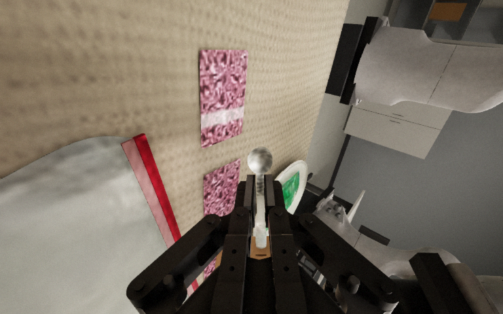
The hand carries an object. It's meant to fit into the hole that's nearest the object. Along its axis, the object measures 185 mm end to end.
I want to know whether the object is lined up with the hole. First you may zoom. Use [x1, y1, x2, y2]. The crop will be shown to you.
[210, 190, 310, 290]
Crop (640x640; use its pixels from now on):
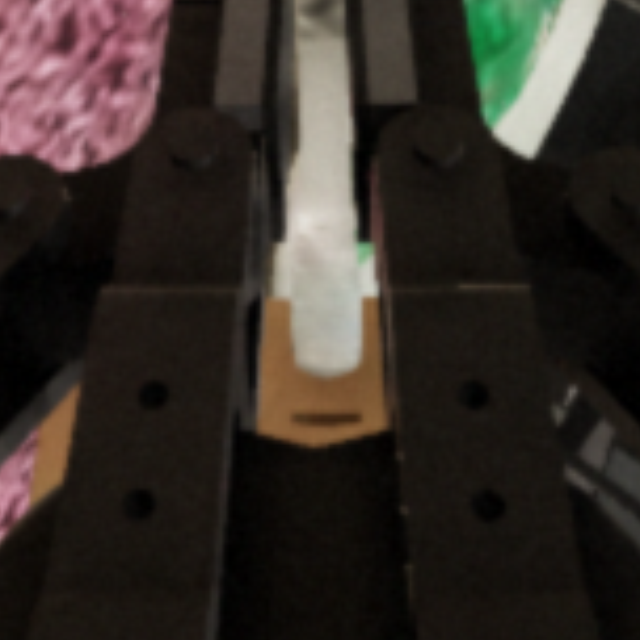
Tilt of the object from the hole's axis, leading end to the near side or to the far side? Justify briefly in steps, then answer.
If it were straight, the object would be seen about 26° from end-on
It's seen about 20° from end-on
Its tail end leans 26 - 20 = 6° to the near side, so its leading end points to the far side
Answer: Far side
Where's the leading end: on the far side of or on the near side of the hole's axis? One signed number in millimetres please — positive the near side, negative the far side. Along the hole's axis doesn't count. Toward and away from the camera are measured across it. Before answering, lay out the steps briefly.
Leading end at (327, 374), hole at (326, 419)
Gap along the axis ≈ 11.5 mm
Pushed straight in, it lands at (329, 401)
Its miss has a component of 18.1 px to the far side
Scale that way ≈ 4.86 px/mm
Offset = 18.1 / 4.86 = 3.7 mm
Answer: -3.7
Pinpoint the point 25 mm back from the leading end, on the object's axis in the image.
(326, 325)
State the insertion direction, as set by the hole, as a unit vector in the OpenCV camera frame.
[0.06, 0.75, 0.65]
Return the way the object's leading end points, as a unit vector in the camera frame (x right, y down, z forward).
[0.04, 0.67, 0.74]
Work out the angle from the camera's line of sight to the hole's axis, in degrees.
25
